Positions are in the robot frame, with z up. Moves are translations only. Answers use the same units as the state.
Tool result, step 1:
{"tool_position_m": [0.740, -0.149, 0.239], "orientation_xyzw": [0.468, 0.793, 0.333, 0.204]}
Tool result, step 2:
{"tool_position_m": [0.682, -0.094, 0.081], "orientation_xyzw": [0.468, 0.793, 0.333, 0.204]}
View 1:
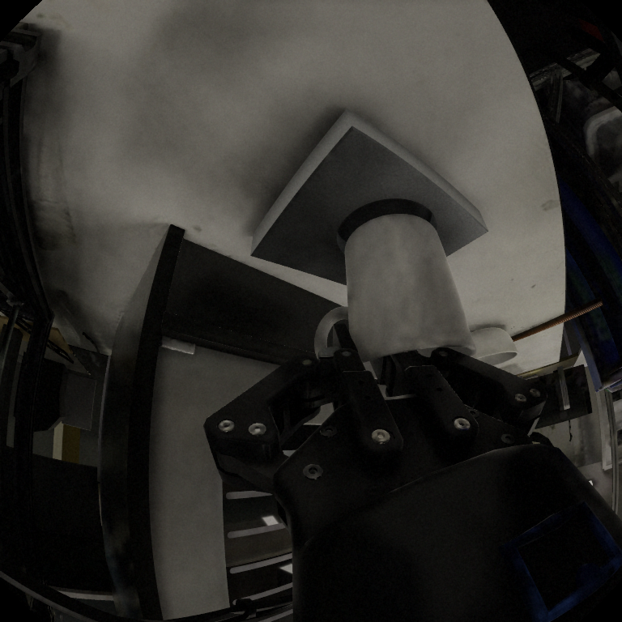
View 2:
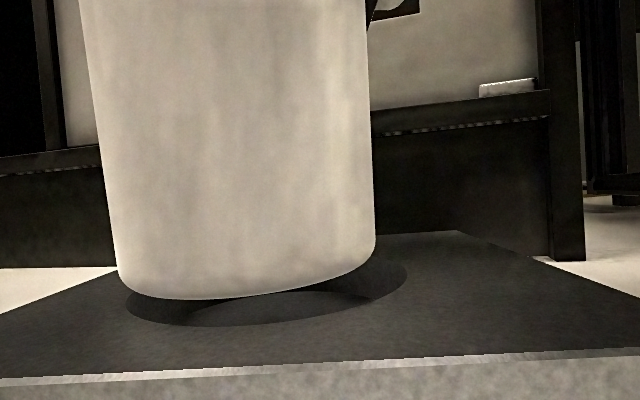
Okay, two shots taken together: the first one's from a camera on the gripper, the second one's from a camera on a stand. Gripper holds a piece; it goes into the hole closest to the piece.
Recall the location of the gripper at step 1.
[0.740, -0.149, 0.239]
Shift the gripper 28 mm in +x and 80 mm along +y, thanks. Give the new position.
[0.710, -0.014, 0.081]
